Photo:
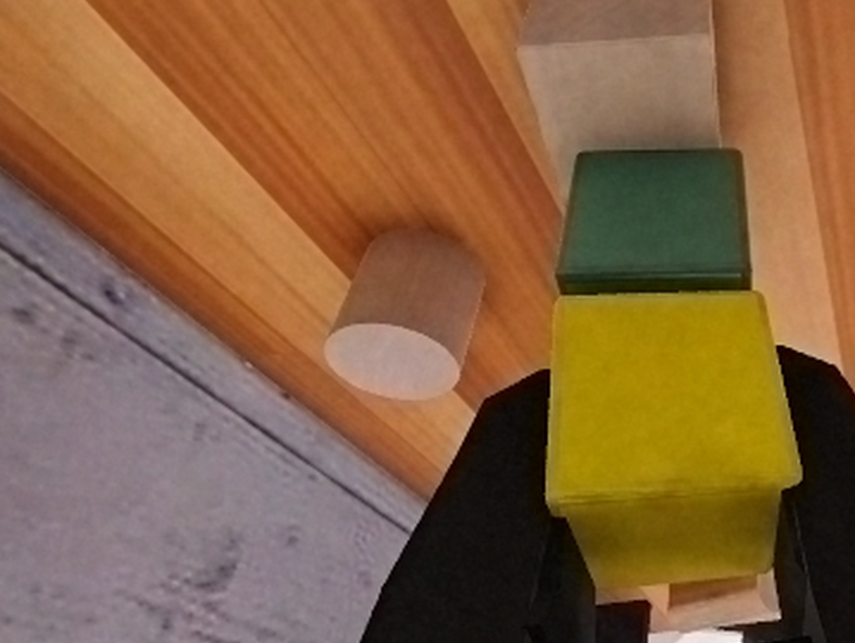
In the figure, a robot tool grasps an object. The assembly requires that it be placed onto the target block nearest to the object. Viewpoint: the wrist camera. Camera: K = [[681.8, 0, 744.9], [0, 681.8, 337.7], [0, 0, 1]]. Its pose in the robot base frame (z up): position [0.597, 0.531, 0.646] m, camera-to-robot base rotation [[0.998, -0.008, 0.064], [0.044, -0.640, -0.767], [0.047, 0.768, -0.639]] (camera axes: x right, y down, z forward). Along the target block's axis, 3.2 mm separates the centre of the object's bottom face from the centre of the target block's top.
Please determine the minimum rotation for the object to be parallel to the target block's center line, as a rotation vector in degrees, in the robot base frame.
[0, -5, 0]
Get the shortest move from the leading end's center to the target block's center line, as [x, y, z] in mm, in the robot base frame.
[-0.1, -0.3, 0.0]
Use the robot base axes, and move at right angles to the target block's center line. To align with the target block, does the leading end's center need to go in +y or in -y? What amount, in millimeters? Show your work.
Move right ≈ -0.1 mm, along [1.00, -0.08, 0.00]
Move away from the camera ≈ 0.3 mm, along [-0.08, -1.00, 0.00]
y: -0.1 × -0.08 + 0.3 × -1.0 = -0.3 mm
So: -y, 0.3 mm
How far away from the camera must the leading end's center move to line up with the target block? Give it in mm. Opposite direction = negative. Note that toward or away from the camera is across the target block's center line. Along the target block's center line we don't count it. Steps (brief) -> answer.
Leading end at [661, 352], target block at [661, 337]
Gap along the axis ≈ 3.2 mm
Pushed straight on, it lands at [661, 336]
Its miss has a component of 1.3 px toward the camera
Scale that way ≈ 4.13 px/mm
Offset = 1.3 / 4.13 = 0.3 mm
So: +0.3
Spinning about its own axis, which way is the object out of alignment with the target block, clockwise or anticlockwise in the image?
It's out clockwise.
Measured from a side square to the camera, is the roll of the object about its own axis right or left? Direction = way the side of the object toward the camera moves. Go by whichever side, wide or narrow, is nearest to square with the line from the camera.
Right
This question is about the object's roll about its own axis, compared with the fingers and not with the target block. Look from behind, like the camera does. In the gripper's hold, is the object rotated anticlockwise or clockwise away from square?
It's rotated clockwise by 5 degrees.
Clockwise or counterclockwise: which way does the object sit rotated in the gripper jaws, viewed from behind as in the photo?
Clockwise
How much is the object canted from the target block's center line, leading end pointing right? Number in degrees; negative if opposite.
-5
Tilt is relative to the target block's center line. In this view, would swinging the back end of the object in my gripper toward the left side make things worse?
No
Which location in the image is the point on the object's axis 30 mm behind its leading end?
[675, 540]
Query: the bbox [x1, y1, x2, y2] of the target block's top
[550, 269, 753, 393]
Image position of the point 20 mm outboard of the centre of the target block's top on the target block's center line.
[656, 450]
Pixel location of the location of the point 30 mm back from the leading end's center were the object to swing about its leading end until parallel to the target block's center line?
[653, 542]
